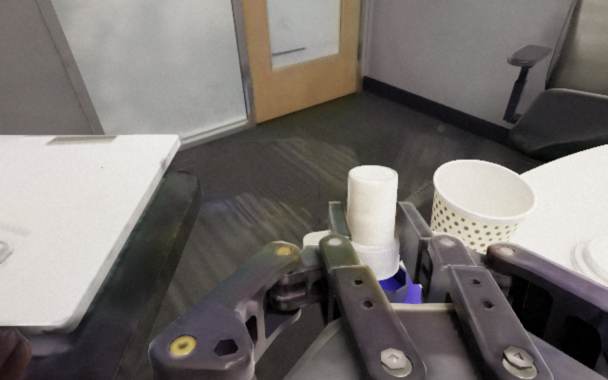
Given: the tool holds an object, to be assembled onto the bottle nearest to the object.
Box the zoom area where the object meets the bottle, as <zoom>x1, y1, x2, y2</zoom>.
<zoom>270, 140, 490, 360</zoom>
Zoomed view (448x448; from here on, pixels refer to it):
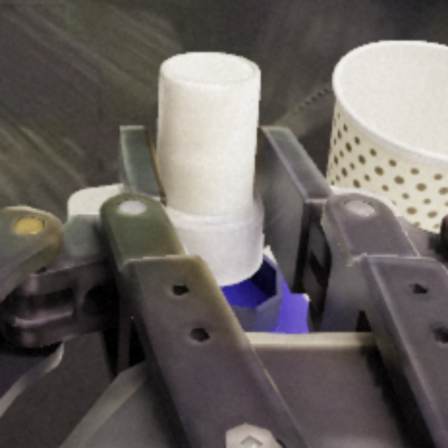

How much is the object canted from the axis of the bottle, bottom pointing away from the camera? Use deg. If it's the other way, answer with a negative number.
-13

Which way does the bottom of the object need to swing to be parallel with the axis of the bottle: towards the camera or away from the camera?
Away

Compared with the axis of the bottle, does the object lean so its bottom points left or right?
Right

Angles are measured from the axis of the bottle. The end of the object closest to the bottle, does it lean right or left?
It leans right.

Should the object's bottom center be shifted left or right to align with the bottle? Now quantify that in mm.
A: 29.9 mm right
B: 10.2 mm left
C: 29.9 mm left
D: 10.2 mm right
D

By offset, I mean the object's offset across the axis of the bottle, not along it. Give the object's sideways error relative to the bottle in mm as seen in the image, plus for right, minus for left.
-10.2 mm

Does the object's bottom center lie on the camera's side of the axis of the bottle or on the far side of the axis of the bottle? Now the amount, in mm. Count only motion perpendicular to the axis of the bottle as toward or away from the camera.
8.3 mm to the camera's side

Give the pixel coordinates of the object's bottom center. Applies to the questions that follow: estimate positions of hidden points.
[200, 251]

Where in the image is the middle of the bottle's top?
[239, 276]

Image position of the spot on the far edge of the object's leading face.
[207, 219]

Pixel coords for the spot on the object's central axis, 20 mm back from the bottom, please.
[204, 177]

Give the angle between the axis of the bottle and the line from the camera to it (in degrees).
41

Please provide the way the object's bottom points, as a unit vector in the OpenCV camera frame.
[0.02, 0.92, 0.38]

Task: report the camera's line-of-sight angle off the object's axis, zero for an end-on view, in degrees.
56

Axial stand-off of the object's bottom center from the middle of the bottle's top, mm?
15.9 mm

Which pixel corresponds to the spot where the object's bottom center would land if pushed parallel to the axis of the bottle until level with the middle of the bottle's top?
[195, 293]

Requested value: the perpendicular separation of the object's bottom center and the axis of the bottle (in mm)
13.2
